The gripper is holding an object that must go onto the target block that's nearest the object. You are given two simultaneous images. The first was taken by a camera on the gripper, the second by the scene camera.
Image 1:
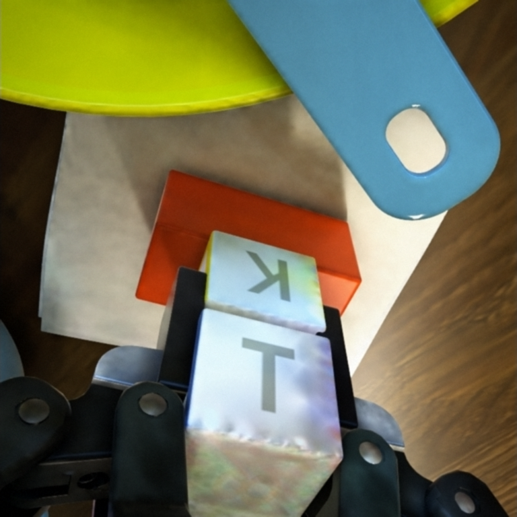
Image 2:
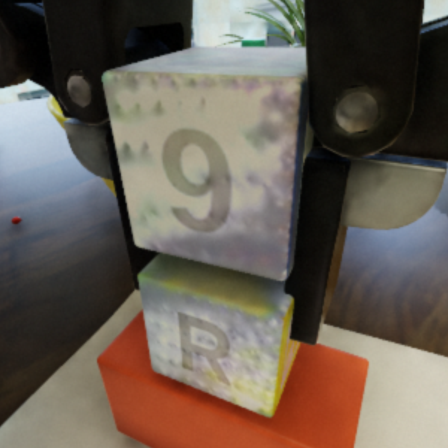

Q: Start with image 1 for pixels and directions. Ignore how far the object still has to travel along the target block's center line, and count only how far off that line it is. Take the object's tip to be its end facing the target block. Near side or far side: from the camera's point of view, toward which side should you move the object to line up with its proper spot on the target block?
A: Far side
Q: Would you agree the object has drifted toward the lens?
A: Yes
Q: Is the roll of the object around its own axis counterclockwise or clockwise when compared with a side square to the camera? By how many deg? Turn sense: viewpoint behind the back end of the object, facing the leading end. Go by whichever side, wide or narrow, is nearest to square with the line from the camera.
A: Clockwise, 16°
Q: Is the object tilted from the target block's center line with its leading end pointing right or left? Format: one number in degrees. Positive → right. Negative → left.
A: 1
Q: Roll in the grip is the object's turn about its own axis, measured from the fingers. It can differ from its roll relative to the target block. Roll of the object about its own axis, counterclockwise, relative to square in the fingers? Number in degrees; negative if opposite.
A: 0
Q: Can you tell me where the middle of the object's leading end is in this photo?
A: (247, 365)
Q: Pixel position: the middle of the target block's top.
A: (248, 356)
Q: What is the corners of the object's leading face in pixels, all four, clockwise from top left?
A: (203, 304), (331, 336), (285, 416), (171, 390)
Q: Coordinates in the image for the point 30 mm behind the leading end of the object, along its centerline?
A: (243, 482)
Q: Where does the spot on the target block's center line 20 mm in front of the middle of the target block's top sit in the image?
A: (247, 425)
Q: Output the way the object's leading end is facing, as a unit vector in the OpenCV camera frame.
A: [0.01, -0.60, 0.80]
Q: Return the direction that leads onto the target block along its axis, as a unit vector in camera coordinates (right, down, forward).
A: [0.00, -0.60, 0.80]
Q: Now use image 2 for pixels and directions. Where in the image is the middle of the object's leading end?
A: (235, 225)
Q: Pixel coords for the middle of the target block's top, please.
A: (235, 251)
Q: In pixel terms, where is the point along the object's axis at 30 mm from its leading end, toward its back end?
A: (233, 62)
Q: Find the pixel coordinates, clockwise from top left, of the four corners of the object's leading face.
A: (132, 248), (203, 185), (324, 205), (285, 286)
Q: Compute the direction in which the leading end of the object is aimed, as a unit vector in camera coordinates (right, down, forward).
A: [0.04, 0.83, 0.56]
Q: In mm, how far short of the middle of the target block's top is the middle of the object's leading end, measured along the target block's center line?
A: 5 mm
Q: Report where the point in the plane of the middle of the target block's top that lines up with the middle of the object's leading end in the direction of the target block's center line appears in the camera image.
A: (235, 245)
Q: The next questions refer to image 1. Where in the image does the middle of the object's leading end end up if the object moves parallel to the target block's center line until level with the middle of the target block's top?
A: (247, 349)
